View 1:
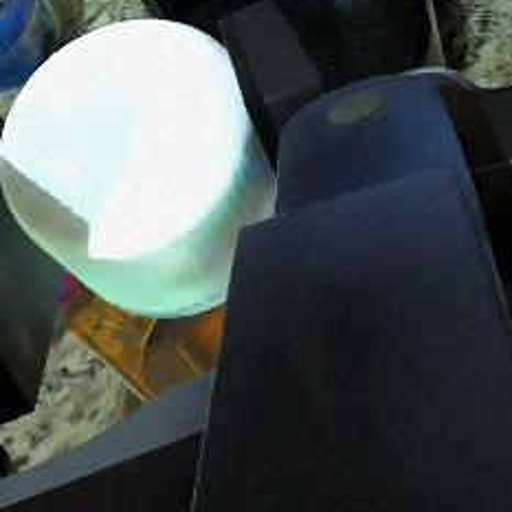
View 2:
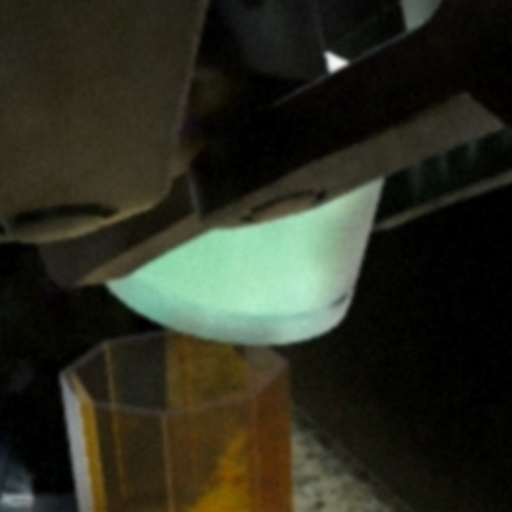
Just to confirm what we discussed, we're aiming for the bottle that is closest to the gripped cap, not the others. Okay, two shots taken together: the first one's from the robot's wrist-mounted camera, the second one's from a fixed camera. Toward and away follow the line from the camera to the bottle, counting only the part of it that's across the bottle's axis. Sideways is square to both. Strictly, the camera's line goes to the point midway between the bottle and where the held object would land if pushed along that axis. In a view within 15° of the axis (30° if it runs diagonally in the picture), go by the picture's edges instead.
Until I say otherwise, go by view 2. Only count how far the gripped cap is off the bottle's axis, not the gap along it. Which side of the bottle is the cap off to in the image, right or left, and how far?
Right, 6.9 mm
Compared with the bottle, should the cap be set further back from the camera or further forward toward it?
Further forward
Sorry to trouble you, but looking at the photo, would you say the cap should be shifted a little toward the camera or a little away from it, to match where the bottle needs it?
toward
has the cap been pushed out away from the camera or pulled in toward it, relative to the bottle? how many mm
pushed out away from the camera, 6.2 mm
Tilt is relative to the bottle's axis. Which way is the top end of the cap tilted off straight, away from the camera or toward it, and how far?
Toward the camera, 12 degrees
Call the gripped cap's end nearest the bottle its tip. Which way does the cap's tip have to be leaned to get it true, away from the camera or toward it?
Toward
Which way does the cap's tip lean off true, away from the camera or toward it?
Away
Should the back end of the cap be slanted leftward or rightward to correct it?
It should be slanted leftward.
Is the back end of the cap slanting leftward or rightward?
It slants rightward.
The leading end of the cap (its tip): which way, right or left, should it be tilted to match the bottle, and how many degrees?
Right, 13°
